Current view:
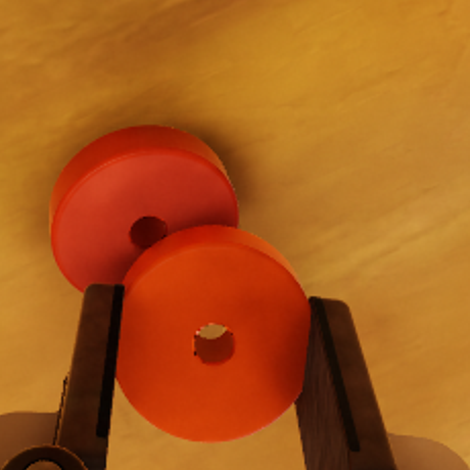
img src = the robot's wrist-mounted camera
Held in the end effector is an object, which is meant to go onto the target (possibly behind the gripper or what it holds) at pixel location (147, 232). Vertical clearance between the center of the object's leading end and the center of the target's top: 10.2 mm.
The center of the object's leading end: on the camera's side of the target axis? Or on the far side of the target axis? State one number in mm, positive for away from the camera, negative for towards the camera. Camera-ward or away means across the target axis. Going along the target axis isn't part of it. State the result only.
15.5
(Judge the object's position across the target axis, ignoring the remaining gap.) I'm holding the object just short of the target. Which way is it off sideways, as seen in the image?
Right.
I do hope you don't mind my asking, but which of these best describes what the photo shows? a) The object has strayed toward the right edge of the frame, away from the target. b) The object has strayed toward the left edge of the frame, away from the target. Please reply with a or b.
a
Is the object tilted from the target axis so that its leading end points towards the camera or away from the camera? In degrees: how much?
away, 19°
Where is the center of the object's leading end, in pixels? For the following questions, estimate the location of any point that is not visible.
(210, 319)
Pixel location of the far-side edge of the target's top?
(169, 304)
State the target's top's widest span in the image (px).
192 px
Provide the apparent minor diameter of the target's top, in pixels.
156 px
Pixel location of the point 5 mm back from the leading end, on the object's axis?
(212, 332)
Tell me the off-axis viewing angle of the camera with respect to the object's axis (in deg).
25°
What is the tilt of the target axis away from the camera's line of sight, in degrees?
38°
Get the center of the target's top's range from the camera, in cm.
15.7 cm
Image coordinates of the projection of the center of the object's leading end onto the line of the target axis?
(156, 267)
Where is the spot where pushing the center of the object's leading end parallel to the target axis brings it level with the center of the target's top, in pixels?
(198, 282)
